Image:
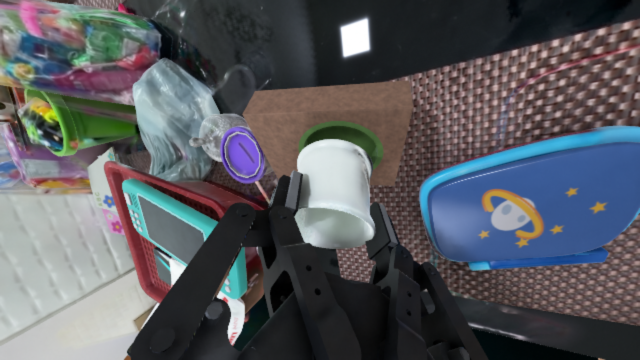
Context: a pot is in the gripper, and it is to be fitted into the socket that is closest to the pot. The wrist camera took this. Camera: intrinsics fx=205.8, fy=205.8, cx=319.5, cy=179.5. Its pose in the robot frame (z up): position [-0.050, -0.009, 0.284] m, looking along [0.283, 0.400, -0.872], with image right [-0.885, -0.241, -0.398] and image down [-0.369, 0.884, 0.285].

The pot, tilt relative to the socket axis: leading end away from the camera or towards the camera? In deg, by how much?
Away, 4 degrees

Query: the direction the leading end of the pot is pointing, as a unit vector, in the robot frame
[0.34, -0.48, -0.81]

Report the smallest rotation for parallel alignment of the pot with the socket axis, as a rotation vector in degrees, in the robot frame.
[-4, -1, -1]

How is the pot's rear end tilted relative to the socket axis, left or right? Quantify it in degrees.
0 degrees

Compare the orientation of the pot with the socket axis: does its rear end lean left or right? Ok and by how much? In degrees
0 degrees

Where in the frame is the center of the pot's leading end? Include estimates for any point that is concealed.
[334, 166]

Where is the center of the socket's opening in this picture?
[339, 154]

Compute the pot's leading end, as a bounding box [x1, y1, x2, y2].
[298, 138, 372, 188]

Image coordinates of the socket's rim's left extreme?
[303, 150]

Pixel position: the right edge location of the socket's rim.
[376, 158]

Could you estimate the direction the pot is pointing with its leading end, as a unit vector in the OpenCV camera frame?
[0.14, -0.78, 0.61]

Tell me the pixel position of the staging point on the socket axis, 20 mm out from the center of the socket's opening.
[337, 171]

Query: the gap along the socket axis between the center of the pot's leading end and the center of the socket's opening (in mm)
15.1 mm

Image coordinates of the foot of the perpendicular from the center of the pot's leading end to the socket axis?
[338, 167]

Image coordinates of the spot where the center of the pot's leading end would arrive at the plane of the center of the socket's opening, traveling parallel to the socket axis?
[336, 153]
